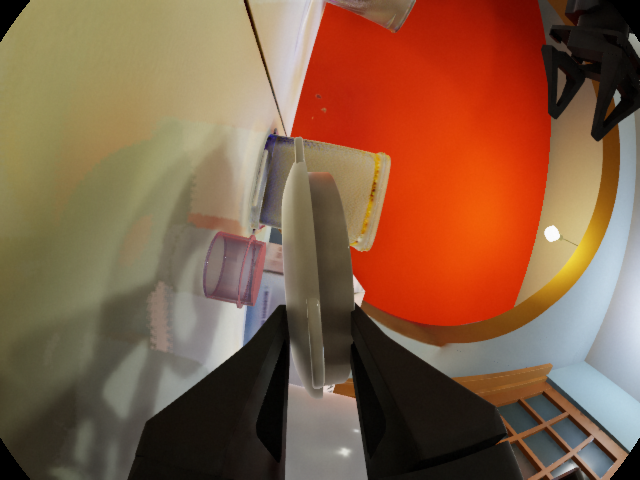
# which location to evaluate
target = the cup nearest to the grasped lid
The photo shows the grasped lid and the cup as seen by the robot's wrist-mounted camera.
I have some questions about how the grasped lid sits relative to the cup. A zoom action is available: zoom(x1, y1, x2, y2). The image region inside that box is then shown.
zoom(100, 110, 390, 400)
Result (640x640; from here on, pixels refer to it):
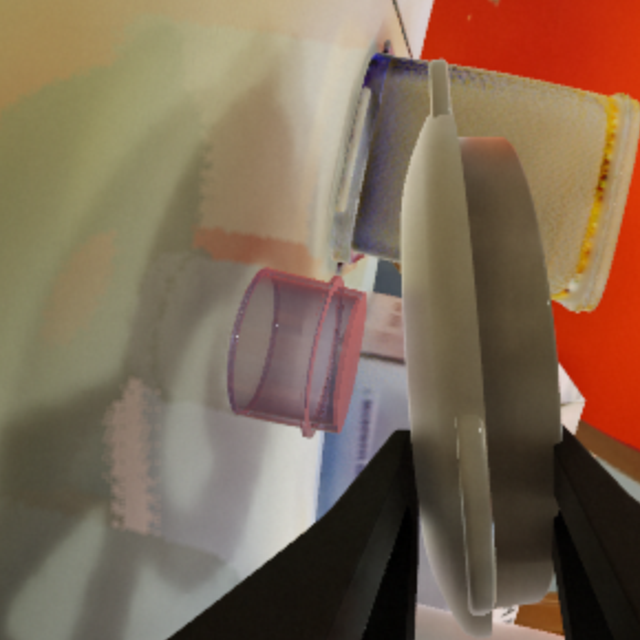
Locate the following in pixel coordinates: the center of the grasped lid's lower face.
(415, 377)
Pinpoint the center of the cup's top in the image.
(352, 363)
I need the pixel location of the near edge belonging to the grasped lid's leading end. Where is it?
(404, 379)
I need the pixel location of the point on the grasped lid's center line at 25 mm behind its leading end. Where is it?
(507, 370)
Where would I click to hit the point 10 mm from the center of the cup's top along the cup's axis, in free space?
(387, 370)
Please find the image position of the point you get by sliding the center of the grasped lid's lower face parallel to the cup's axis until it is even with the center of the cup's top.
(350, 364)
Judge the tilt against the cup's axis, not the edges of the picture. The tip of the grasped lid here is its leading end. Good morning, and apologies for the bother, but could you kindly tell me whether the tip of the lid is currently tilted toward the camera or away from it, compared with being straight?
Away
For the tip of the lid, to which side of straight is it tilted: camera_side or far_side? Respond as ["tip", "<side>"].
["tip", "far_side"]
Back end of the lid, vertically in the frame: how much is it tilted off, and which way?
14°, up
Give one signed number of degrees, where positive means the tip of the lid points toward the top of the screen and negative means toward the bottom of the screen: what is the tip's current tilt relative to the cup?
-14
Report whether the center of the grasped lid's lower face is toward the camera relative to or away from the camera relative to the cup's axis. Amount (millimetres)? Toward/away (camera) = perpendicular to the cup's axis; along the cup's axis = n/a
Unclear from this view: probably between 7.0 mm toward and 20.0 mm away. I'd look again from closer, or from another side.
